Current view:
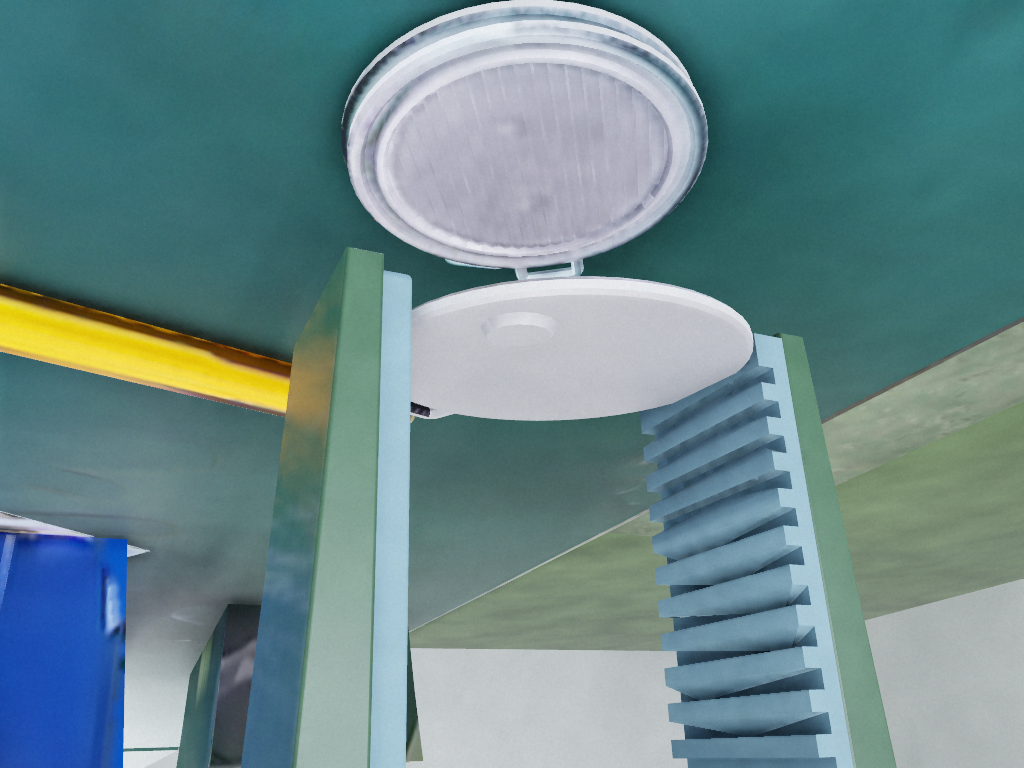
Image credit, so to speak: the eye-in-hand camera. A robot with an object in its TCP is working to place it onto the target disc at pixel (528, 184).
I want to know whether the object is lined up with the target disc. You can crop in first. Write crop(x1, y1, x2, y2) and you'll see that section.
crop(370, 0, 970, 600)
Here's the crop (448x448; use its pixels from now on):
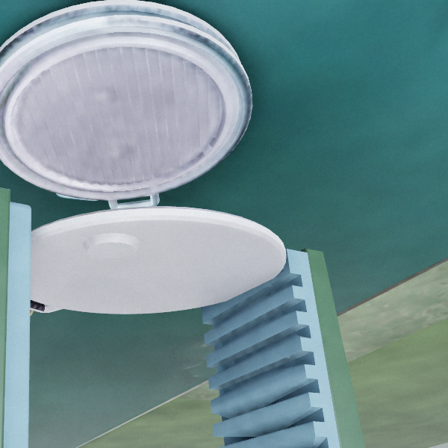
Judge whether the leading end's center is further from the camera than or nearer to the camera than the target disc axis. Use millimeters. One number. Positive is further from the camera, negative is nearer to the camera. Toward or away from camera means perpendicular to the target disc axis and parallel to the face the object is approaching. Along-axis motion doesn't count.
+4.1
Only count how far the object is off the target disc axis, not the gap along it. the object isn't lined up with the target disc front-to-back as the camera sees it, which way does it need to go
forward, toward the camera
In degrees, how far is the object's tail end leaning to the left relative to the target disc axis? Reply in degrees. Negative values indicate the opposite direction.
+2
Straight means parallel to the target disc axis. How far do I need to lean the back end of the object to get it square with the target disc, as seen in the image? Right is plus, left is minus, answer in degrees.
2°
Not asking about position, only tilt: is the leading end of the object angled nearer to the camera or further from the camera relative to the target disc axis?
Nearer
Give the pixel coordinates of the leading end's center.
(129, 268)
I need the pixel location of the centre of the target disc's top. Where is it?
(118, 137)
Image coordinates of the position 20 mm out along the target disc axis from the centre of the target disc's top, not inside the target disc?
(127, 246)
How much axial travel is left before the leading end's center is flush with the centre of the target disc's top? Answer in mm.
21.7 mm
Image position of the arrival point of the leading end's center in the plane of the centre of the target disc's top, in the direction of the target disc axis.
(120, 153)
